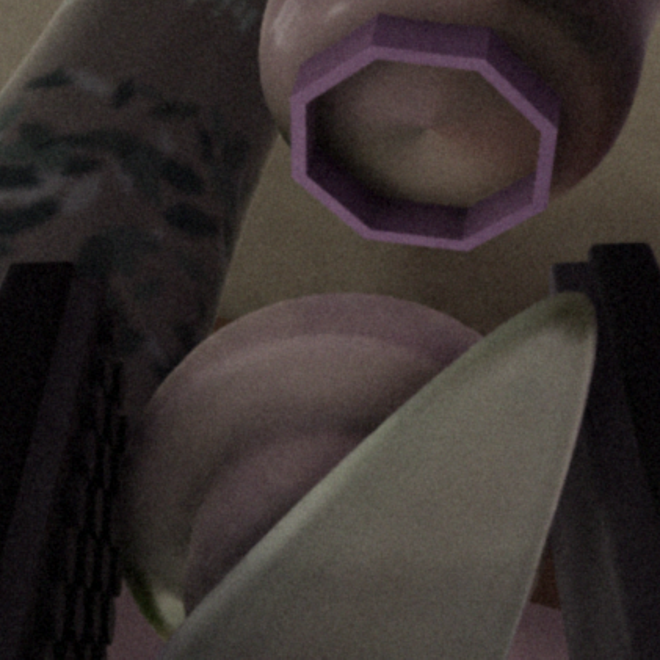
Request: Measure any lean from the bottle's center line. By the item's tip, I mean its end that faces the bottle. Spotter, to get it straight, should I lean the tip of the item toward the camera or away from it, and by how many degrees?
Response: Toward the camera, 24°
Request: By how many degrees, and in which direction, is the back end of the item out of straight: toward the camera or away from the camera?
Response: 24°, toward the camera
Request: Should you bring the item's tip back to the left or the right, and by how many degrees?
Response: The right, 4°
